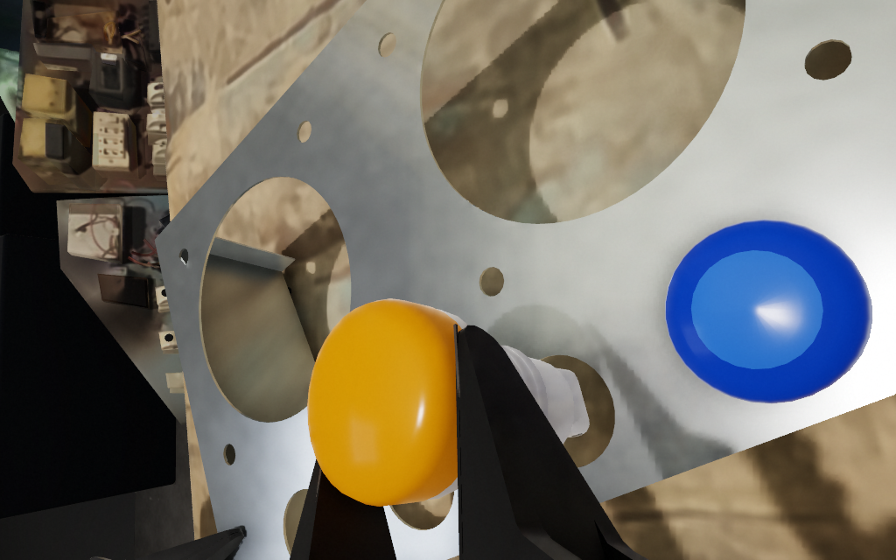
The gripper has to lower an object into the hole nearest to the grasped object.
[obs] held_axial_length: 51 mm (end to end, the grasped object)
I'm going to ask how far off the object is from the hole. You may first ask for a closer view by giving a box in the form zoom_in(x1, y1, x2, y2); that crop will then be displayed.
zoom_in(300, 190, 670, 560)
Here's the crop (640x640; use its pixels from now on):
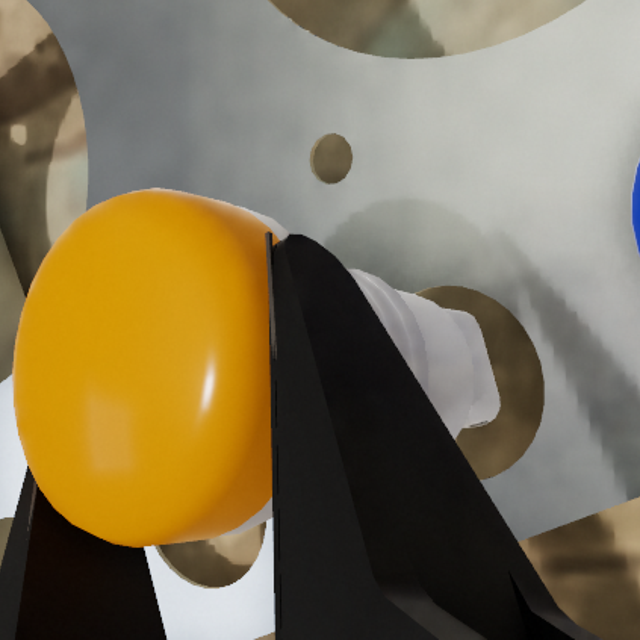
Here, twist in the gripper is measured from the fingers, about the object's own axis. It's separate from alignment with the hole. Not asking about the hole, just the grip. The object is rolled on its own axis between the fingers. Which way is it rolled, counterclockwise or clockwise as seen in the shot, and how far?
Clockwise, 11°
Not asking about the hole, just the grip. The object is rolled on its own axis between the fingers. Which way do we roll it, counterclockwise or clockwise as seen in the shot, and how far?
Counterclockwise, 11°
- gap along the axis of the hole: 1.8 mm
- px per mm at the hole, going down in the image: 9.2
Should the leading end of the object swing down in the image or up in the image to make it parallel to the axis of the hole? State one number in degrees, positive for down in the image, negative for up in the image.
-8
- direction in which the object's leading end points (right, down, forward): [0.65, 0.19, 0.74]
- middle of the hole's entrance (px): (451, 382)
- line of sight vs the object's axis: 31 degrees
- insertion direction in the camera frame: [0.60, 0.08, 0.79]
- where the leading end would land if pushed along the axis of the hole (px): (449, 379)
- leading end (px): (442, 380)
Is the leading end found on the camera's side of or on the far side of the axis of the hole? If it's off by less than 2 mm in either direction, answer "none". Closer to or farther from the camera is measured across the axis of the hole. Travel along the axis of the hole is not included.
none
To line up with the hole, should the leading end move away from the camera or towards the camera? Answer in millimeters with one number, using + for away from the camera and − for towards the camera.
-0.2
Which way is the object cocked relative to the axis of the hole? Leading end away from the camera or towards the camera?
towards
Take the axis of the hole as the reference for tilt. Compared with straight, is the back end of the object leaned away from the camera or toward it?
Away from the camera
